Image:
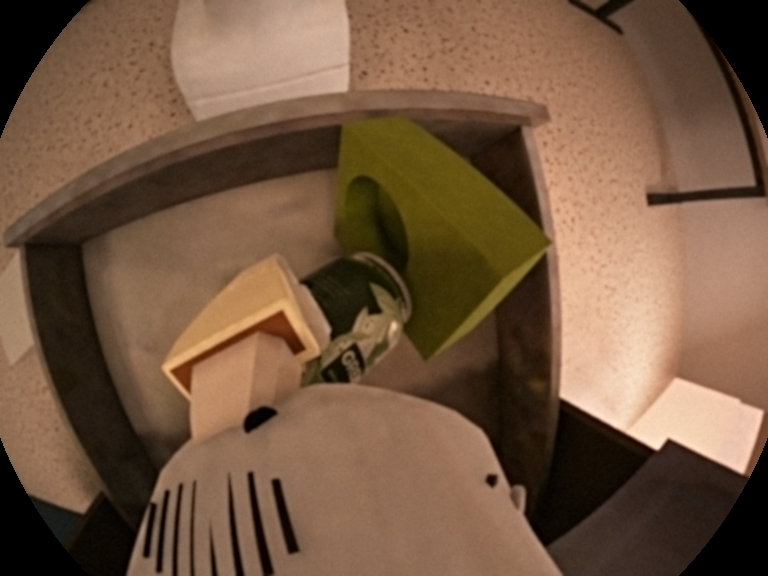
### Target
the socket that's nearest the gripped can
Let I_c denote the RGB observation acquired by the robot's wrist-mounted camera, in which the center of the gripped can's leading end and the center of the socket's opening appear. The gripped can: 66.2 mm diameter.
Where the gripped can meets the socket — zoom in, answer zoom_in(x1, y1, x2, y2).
zoom_in(210, 100, 530, 420)
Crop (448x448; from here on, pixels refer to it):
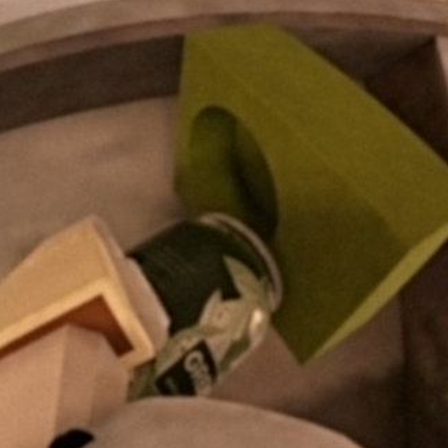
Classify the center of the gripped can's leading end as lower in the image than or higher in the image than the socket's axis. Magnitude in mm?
36 mm lower
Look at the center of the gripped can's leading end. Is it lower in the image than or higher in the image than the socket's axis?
lower
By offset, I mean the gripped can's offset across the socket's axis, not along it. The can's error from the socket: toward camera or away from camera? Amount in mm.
Away from camera, 11 mm.
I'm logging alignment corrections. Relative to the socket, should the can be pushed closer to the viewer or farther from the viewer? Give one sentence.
It should be pushed closer to the viewer.
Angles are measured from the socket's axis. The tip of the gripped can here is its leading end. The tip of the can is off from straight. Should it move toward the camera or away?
toward
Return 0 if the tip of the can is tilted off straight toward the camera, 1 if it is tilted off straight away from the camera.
1
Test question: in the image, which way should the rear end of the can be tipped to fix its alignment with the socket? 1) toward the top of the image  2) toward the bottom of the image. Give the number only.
1
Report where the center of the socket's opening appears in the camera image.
[227, 182]
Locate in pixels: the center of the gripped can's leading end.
[235, 265]
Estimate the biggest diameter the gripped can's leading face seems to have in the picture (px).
118
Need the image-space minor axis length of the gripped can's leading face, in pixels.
64
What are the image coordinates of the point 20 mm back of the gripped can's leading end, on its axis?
[204, 289]
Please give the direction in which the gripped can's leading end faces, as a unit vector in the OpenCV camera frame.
[0.65, -0.52, 0.55]
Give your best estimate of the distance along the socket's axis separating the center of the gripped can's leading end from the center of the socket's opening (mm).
8
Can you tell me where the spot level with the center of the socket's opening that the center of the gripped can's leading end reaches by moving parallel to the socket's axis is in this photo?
[249, 258]
